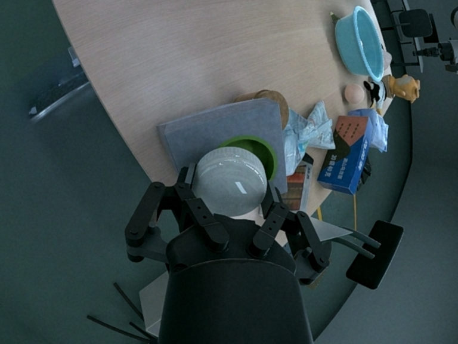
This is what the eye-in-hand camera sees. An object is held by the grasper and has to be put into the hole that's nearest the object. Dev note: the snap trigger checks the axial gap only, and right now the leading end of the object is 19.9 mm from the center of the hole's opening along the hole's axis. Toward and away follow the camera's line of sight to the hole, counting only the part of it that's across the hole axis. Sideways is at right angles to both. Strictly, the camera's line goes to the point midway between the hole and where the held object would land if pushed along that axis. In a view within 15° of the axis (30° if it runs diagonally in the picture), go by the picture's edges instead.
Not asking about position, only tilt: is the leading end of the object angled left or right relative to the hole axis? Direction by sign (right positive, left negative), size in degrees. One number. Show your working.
Leading end at (230, 177)
20 mm back along its center line: (229, 190)
If it were straight, that would be at (234, 188)
The difference has a component of 5.0 px left
At about 1.08 px/mm, that's 5.0 / 1.08 = 4.6 mm
Its back end leans asin(4.6 / 20) = 13° that way, so its leading end points right
Answer: +13
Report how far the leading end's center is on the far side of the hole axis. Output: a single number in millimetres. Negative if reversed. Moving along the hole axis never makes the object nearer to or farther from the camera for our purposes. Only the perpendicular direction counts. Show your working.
Leading end at (230, 177), hole at (242, 170)
Gap along the axis ≈ 19.9 mm
Pushed straight in, it lands at (226, 168)
Its miss has a component of 9.6 px to the near side
Scale that way ≈ 0.78 px/mm
Offset = 9.6 / 0.78 = 12.3 mm
Answer: -12.3
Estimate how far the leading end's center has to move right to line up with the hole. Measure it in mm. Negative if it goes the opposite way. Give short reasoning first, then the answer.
Leading end at (230, 177), hole at (242, 170)
Gap along the axis ≈ 19.9 mm
Pushed straight in, it lands at (226, 168)
Its miss has a component of 13.9 px left
Scale that way ≈ 0.91 px/mm
Offset = 13.9 / 0.91 = 15.3 mm
Answer: +15.3
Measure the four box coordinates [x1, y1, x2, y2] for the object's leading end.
[195, 146, 264, 203]
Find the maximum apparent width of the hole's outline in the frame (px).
67 px
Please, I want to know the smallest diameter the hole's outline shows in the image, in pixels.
56 px
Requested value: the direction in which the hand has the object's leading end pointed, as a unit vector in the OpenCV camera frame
[0.01, -0.57, 0.82]
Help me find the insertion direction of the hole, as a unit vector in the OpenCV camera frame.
[-0.21, -0.48, 0.85]
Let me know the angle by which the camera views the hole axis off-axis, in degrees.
33°
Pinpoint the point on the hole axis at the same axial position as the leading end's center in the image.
(247, 180)
